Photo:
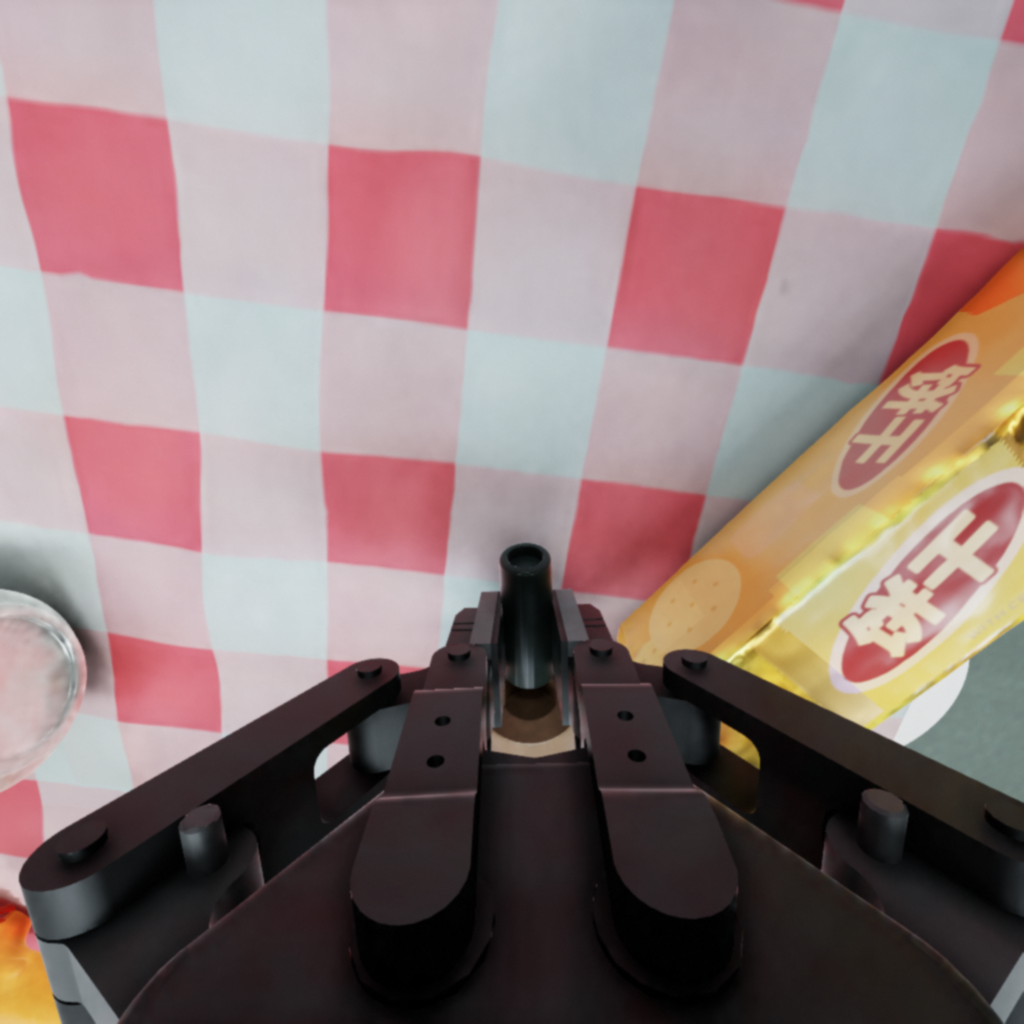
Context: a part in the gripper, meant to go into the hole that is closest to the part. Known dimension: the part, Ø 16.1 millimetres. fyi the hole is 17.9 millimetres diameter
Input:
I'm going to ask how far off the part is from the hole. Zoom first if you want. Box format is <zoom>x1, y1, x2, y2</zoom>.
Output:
<zoom>420, 510, 650, 740</zoom>
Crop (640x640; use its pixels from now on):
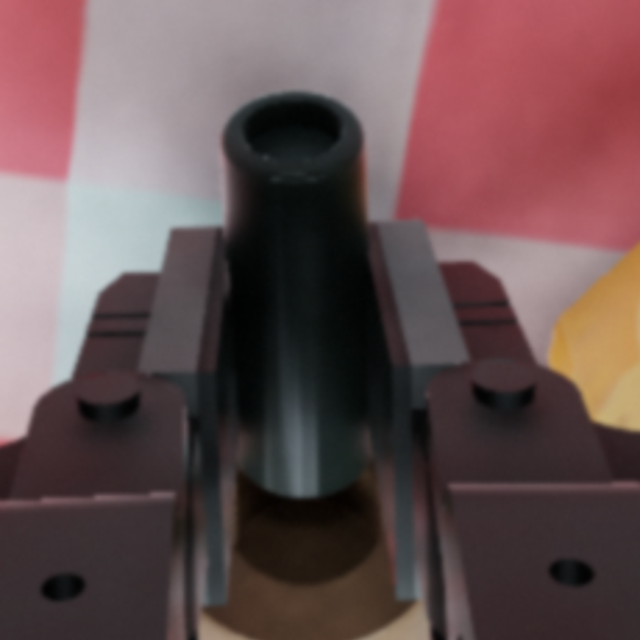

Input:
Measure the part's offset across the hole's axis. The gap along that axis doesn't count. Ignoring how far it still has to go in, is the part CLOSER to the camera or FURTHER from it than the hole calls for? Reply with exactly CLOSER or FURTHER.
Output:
FURTHER

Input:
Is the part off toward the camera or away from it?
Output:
away

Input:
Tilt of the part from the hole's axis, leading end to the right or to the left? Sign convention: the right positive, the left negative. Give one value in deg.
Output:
0

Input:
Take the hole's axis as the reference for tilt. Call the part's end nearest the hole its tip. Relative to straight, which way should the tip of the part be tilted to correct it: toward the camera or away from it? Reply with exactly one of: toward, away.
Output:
away

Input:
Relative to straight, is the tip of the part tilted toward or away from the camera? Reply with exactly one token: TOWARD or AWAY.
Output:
TOWARD

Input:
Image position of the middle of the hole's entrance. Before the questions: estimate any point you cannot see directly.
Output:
(304, 510)

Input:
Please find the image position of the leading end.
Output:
(304, 440)

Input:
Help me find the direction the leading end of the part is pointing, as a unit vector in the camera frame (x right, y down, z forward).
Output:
[0.04, 0.85, 0.52]

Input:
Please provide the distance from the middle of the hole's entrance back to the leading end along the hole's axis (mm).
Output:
6

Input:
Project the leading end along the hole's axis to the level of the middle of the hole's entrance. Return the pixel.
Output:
(305, 474)
